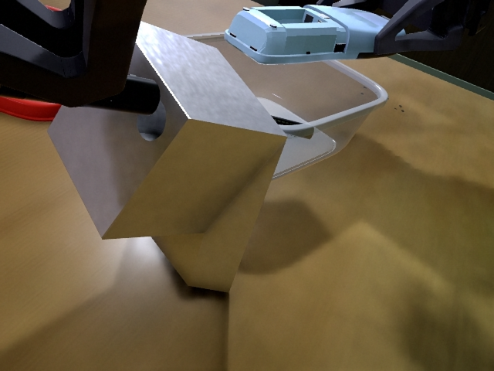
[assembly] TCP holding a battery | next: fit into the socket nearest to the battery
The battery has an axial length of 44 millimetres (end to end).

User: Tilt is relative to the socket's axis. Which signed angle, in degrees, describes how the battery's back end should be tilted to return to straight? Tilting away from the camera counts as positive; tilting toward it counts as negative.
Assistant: -6°
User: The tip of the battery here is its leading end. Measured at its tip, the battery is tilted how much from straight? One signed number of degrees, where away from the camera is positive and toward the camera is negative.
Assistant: -6°
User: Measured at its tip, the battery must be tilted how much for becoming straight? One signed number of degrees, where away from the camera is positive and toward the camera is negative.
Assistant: +6°
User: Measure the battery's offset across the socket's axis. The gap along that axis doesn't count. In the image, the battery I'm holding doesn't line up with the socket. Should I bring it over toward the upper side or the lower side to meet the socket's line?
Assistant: lower
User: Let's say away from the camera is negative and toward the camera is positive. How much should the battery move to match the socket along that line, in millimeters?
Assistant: -4.9 mm
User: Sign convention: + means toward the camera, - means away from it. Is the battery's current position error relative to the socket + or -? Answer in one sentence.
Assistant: The error is +.
